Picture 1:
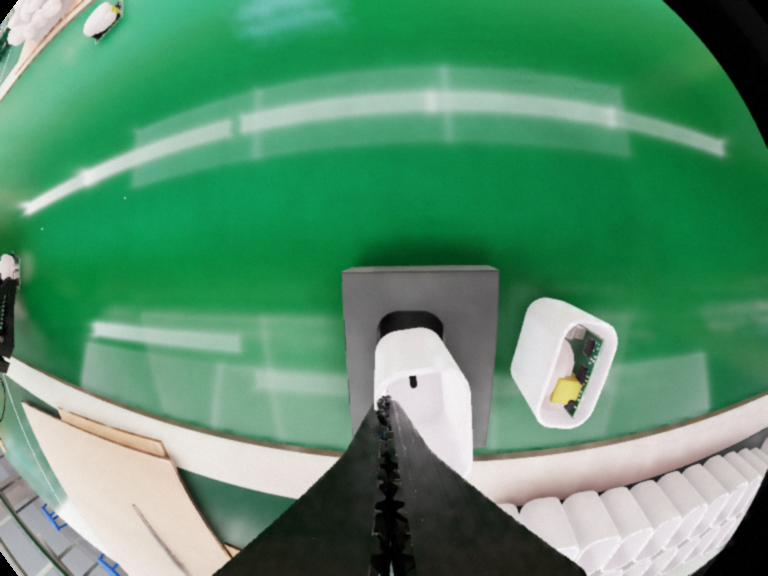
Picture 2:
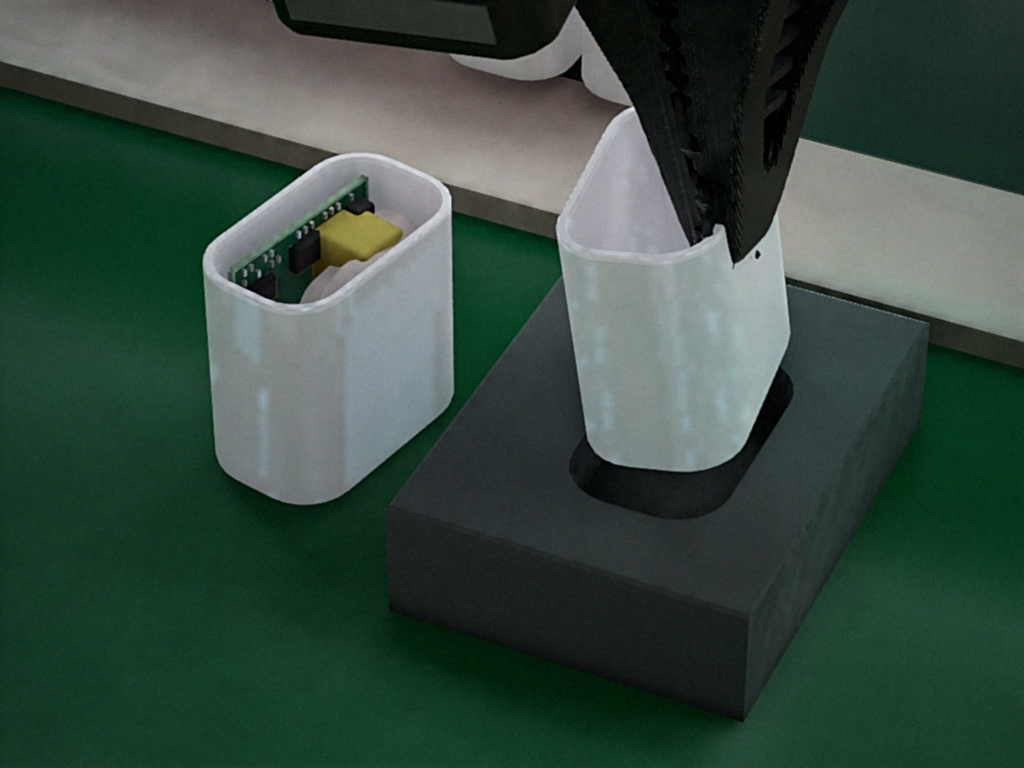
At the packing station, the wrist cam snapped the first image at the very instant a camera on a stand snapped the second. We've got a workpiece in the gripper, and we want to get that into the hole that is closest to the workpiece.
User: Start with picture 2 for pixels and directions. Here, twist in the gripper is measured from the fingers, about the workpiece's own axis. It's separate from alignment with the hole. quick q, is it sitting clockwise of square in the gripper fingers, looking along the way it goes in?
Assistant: no
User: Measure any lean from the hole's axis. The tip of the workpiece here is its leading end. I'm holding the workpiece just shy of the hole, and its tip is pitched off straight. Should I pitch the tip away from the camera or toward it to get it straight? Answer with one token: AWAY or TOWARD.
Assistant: AWAY
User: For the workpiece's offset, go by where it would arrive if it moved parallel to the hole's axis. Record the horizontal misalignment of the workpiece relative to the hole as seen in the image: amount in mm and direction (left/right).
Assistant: 1.0 mm right
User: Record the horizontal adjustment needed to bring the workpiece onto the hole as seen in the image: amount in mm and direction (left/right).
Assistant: 1.0 mm left
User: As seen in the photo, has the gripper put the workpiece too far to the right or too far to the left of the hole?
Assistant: It has put it too far to the right.
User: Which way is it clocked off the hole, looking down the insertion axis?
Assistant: Counterclockwise
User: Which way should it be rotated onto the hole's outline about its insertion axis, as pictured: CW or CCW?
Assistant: CW
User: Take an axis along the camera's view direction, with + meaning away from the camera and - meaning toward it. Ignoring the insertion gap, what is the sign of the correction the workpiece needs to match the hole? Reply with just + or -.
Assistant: -
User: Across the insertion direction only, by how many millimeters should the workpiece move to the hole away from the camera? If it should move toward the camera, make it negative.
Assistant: -5.8 mm
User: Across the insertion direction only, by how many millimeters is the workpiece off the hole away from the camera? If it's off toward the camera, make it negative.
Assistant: +5.8 mm
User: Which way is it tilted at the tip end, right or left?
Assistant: right
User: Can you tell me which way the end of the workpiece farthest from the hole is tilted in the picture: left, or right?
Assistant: Left
